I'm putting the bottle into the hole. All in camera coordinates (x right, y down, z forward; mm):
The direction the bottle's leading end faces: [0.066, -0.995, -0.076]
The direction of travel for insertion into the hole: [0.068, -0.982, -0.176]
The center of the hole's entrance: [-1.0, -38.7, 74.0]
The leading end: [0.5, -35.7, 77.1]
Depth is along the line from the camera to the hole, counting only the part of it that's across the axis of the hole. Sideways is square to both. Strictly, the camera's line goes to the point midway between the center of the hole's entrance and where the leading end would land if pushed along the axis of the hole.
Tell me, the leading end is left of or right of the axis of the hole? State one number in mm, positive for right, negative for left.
1.8
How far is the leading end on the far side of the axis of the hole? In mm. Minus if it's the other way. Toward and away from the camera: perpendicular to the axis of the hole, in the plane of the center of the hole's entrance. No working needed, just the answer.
2.5
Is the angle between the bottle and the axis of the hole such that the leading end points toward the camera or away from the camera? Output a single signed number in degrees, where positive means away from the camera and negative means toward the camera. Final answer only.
6
